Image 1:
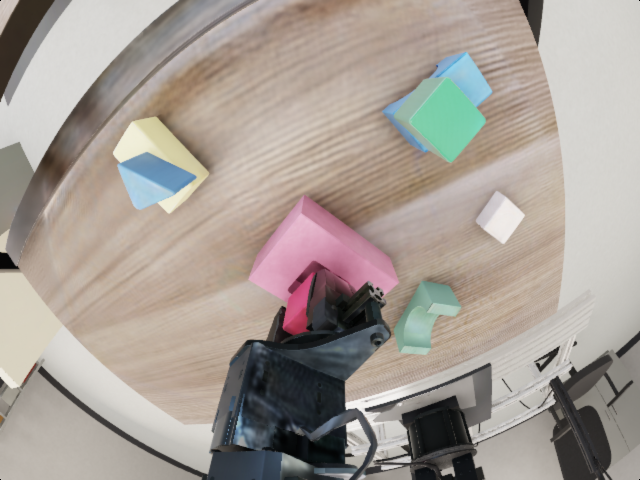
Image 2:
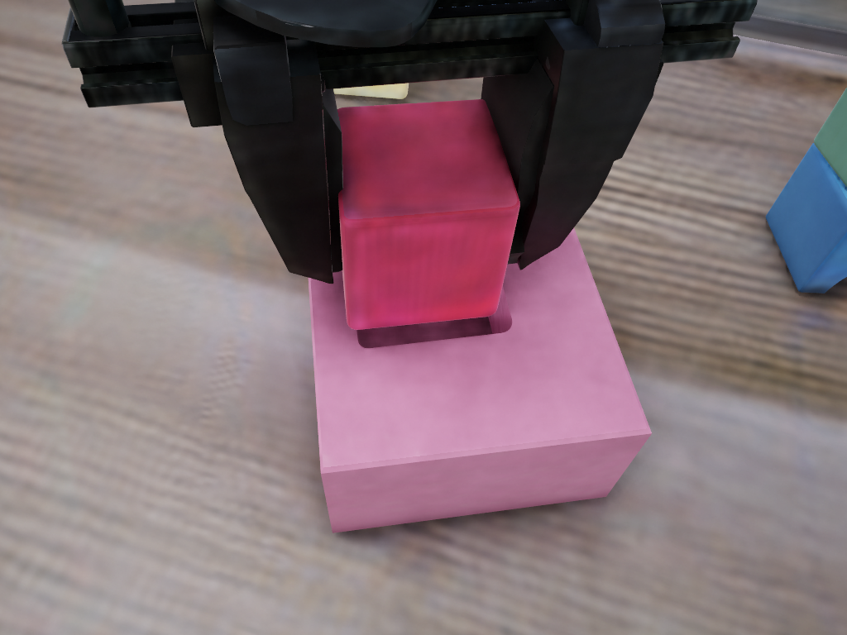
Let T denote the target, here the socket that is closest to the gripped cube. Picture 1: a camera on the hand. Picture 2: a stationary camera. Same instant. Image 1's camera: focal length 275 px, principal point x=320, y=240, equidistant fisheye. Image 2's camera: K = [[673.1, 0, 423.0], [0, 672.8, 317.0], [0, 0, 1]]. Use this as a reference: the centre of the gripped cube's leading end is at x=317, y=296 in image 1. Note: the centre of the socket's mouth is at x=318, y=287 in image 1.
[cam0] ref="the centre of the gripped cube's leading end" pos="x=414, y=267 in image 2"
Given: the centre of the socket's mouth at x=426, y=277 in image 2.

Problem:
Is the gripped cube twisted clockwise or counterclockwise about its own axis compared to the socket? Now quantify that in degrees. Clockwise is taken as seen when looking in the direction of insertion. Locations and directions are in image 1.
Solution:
Clockwise, 1°
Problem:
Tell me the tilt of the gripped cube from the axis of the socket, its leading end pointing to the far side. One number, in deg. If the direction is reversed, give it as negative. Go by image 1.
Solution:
1
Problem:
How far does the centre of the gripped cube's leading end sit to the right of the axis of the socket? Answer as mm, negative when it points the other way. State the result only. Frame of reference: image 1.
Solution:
-0.6
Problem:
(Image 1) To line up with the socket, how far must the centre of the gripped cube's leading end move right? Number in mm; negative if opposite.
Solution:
0.6
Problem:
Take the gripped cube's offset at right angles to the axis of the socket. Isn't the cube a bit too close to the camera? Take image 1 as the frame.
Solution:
No
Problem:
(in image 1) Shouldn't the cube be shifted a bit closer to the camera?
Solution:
Yes
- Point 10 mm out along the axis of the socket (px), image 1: x=318, y=297
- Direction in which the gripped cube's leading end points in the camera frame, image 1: [0.02, -0.47, 0.88]
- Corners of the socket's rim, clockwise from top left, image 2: x=345, y=227, x=483, y=216, x=515, y=333, x=358, y=349
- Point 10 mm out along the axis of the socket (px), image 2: x=428, y=246
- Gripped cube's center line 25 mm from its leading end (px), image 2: x=419, y=173
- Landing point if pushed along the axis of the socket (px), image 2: x=413, y=284
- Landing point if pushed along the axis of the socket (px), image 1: x=317, y=291
